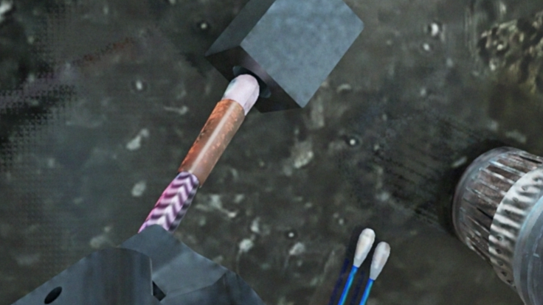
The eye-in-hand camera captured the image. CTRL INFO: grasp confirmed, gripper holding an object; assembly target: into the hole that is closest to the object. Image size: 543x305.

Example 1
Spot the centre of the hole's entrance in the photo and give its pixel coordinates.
[251, 82]

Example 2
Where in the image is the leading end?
[250, 79]

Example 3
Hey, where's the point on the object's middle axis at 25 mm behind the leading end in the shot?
[219, 130]

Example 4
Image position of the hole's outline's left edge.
[233, 67]

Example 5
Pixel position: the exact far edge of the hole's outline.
[246, 88]

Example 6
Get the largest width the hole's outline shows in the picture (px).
47 px

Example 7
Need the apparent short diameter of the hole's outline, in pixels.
17 px

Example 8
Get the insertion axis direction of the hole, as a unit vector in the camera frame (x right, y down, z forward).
[0.59, -0.73, 0.33]

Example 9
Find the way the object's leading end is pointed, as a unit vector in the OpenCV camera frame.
[0.39, -0.60, 0.70]

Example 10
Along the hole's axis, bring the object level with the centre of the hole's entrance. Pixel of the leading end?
[252, 77]

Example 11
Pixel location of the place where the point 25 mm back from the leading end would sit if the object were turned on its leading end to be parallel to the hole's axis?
[202, 139]

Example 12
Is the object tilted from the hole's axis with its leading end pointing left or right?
left

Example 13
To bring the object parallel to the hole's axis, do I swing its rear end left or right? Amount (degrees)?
left, 5°

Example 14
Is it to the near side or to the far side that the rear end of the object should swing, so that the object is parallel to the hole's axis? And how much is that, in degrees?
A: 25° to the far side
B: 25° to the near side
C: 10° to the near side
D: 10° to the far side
A

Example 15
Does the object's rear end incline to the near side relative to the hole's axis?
yes

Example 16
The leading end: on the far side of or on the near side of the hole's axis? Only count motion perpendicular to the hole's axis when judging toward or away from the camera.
near side

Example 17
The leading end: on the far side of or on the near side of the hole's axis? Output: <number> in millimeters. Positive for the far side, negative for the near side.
-3.1
